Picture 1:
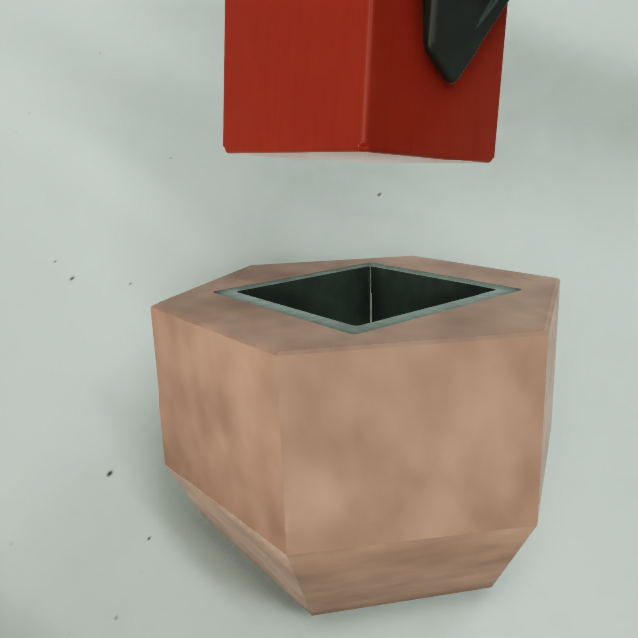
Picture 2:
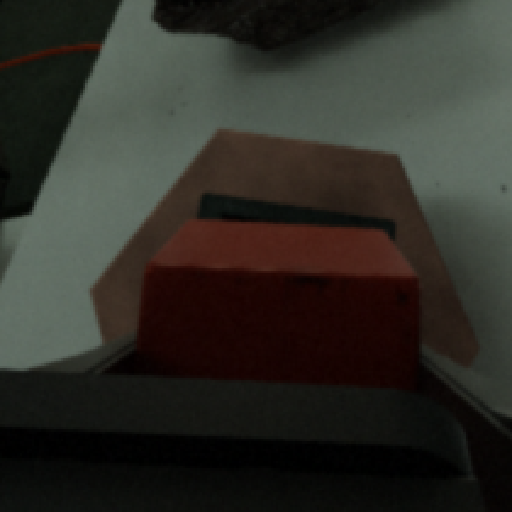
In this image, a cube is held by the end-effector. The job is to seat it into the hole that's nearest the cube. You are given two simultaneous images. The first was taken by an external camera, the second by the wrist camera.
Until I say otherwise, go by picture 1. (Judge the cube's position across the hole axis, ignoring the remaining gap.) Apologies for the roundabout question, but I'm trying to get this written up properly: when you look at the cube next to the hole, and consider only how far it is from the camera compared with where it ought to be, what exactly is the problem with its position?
It's too close to the camera
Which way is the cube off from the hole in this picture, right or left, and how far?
Left, 1 mm
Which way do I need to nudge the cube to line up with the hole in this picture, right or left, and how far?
Right, 1 mm
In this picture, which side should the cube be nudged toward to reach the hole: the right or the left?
It should be nudged toward the right.
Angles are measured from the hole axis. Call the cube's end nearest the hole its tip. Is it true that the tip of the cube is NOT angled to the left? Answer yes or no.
no
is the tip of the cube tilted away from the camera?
no
